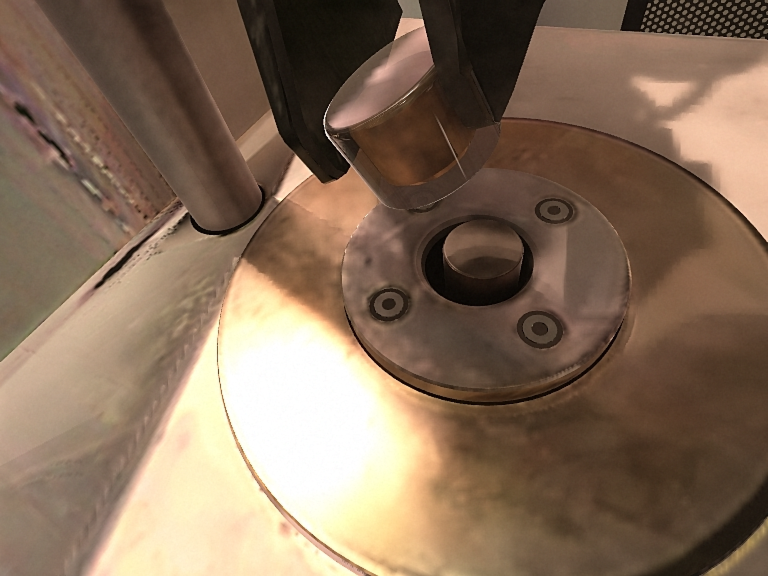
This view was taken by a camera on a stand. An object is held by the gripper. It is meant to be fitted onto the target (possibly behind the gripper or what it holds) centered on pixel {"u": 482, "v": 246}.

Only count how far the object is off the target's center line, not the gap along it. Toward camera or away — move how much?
3.4 mm away from the camera.
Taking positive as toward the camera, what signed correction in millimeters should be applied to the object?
-3.4 mm
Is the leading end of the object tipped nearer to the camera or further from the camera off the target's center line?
Nearer
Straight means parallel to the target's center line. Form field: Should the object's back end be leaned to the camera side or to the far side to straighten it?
The back end should be leaned 2° to the camera side.
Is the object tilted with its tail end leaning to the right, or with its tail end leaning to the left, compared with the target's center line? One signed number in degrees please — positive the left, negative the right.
+25
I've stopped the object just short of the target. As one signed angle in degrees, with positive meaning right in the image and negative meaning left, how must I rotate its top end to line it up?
25°
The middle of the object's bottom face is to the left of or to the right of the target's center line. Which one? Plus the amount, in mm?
Left, 9.2 mm
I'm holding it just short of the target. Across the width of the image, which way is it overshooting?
To the left.
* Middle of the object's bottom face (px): [435, 158]
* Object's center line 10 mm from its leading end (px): [406, 112]
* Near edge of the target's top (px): [483, 278]
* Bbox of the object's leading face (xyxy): [378, 108, 502, 211]
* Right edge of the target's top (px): [524, 245]
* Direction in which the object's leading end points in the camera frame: [0.55, 0.54, 0.63]
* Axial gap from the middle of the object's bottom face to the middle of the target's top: 28.0 mm
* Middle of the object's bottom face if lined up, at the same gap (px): [488, 142]
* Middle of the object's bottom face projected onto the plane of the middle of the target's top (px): [442, 258]
